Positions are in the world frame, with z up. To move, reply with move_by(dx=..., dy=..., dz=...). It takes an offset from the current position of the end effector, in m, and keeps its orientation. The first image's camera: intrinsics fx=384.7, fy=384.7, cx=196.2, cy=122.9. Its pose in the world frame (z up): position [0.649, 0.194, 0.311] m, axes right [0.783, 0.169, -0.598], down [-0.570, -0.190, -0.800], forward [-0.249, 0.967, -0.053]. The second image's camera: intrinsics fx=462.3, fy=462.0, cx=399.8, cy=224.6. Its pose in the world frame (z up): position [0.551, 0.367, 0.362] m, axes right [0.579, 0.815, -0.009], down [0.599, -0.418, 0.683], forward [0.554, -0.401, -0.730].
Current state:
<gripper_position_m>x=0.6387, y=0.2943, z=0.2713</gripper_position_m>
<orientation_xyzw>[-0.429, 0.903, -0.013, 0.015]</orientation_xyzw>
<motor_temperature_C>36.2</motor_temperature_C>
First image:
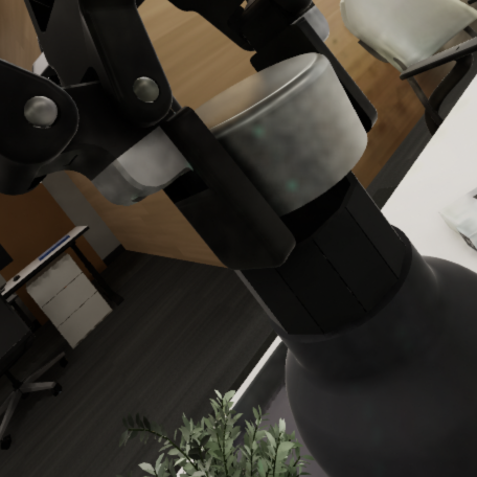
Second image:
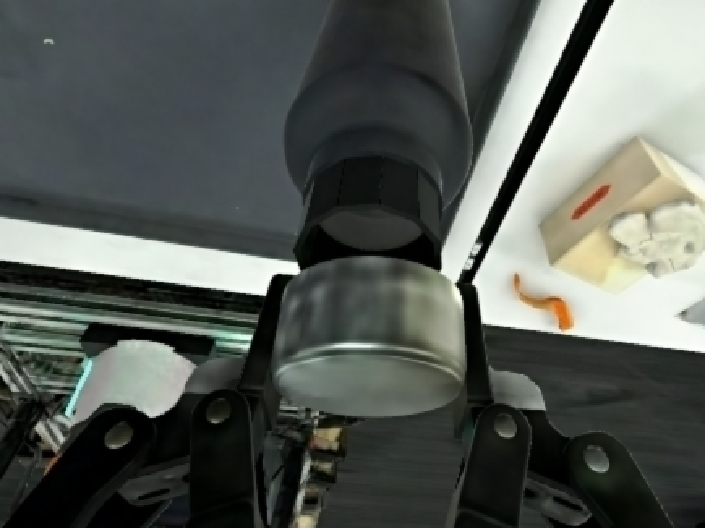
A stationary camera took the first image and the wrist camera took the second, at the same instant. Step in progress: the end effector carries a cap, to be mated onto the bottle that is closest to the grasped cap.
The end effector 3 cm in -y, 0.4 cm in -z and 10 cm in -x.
move_by(dx=-0.1000, dy=-0.0300, dz=-0.0040)

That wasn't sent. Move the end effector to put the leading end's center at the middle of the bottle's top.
move_by(dx=-0.0055, dy=0.0016, dz=-0.0123)

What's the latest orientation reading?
[-0.429, 0.903, -0.013, 0.015]
